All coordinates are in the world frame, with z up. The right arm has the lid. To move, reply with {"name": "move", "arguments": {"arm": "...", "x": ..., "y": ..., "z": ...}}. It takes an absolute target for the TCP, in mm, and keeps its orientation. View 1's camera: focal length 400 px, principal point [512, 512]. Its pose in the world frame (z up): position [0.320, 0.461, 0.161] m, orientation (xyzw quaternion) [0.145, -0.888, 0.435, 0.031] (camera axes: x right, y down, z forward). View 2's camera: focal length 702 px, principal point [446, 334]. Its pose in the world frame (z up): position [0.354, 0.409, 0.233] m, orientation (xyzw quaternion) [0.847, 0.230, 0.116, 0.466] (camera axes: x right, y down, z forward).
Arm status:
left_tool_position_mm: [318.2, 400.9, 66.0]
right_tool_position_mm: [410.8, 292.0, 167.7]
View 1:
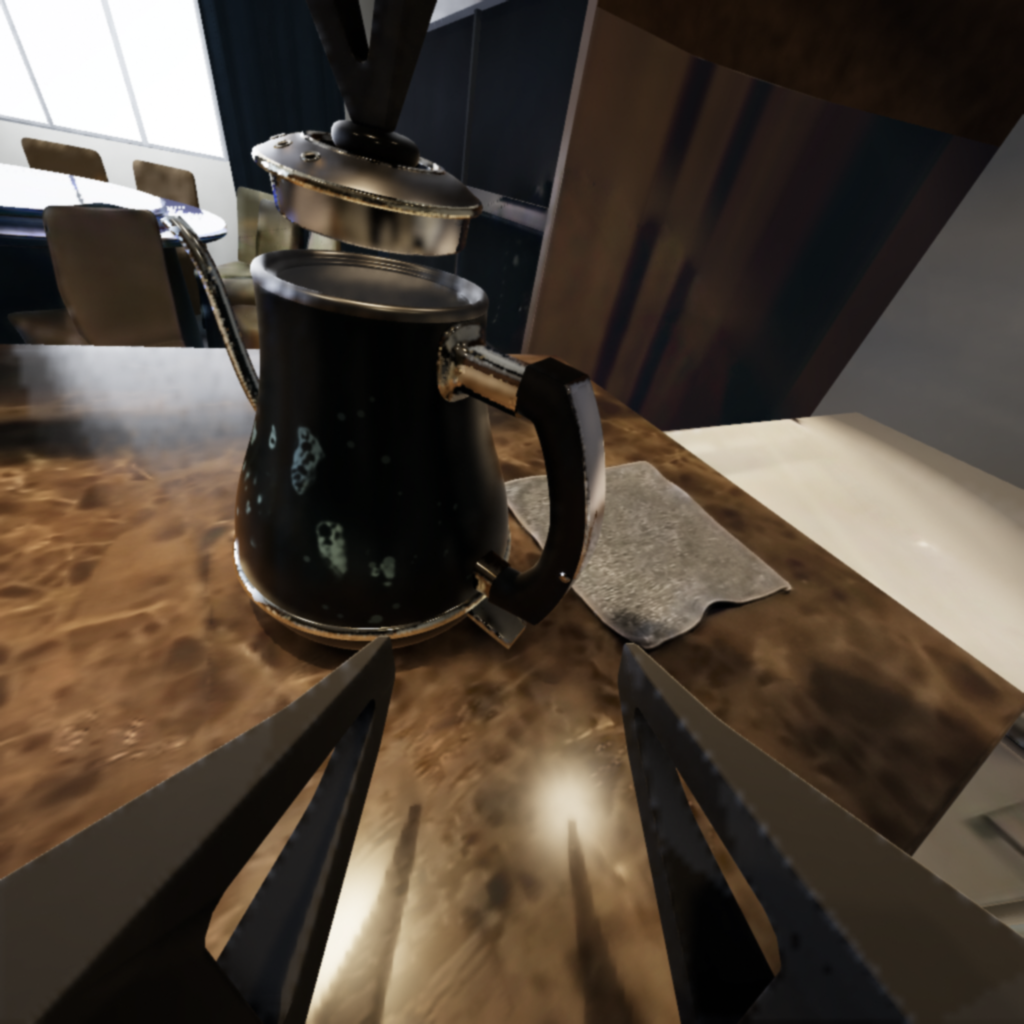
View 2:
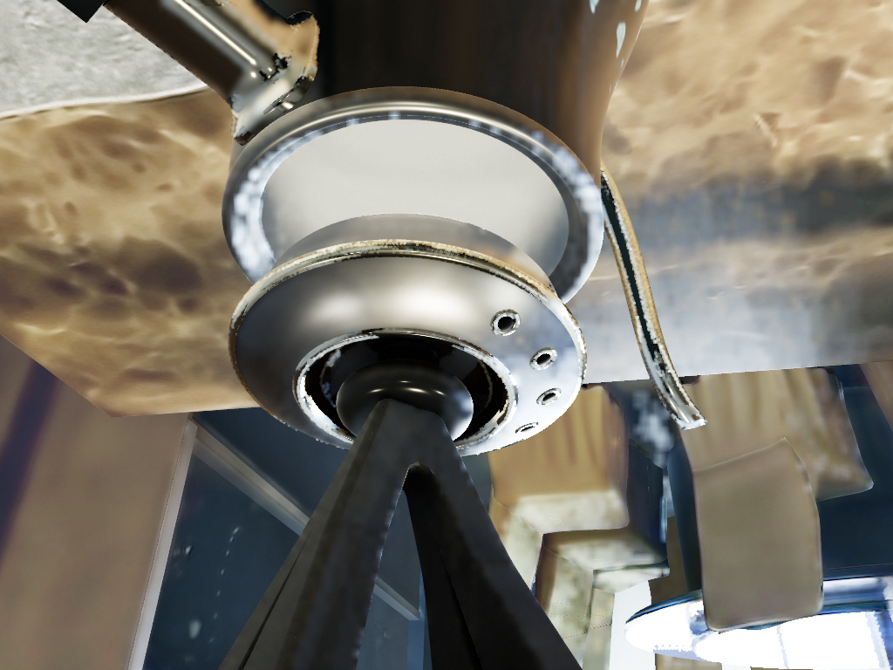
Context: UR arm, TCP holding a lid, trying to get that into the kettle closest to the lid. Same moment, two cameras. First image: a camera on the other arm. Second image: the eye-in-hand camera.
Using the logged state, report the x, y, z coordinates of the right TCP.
[410.8, 292.0, 167.7]
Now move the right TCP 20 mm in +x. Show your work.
Now at [410.8, 292.0, 167.7]
Move by [20.0, 0.0, 0.0]
x: 410.8 + 20.0 = 430.8
y: 292.0 + 0.0 = 292.0
z: 167.7 + 0.0 = 167.7
So: {"name": "move", "arguments": {"arm": "right", "x": 430.8, "y": 292.0, "z": 167.7}}
